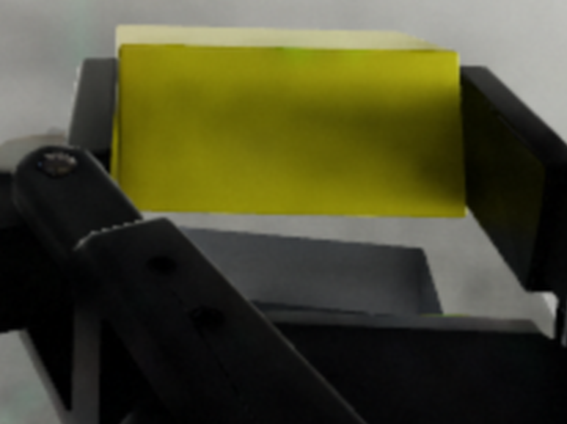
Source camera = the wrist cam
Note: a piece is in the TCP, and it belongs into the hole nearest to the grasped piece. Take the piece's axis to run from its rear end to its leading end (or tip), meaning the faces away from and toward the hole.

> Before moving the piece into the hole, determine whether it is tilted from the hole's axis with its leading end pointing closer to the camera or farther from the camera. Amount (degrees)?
closer, 17°
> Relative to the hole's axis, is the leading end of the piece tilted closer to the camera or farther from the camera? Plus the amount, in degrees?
closer, 17°
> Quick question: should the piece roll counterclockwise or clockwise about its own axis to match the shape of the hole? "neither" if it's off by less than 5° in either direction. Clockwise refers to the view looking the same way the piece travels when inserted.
clockwise
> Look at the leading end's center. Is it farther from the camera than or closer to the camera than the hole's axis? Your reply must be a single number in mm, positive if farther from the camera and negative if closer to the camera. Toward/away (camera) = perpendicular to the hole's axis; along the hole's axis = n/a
-2.1
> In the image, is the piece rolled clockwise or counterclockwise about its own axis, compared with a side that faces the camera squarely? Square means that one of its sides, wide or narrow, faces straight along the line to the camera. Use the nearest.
counterclockwise
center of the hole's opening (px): (275, 283)
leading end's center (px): (275, 191)
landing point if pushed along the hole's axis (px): (272, 290)
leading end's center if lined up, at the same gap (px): (278, 185)
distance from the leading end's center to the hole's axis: 2.2 mm
